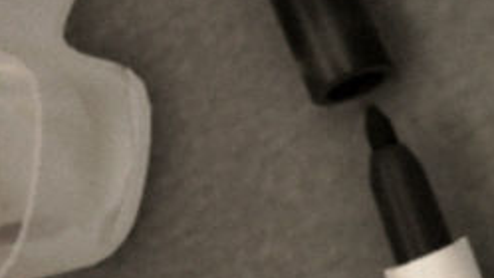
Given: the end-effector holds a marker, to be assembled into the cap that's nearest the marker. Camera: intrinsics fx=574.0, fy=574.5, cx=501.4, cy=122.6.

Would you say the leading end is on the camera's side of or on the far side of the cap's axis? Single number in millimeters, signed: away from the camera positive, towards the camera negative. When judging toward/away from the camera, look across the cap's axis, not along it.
-8.7
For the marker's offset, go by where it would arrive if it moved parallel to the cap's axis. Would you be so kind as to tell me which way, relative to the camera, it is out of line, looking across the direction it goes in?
Toward the camera
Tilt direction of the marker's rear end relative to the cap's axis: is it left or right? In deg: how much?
4 degrees left
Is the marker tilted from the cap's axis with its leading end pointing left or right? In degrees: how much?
4 degrees right
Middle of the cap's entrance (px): (355, 86)
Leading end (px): (370, 106)
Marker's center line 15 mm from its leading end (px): (407, 201)
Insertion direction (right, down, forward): [-0.44, -0.89, 0.12]
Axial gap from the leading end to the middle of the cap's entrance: 6.2 mm
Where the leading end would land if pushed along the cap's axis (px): (352, 69)
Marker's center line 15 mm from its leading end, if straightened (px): (413, 199)
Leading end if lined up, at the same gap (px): (371, 120)
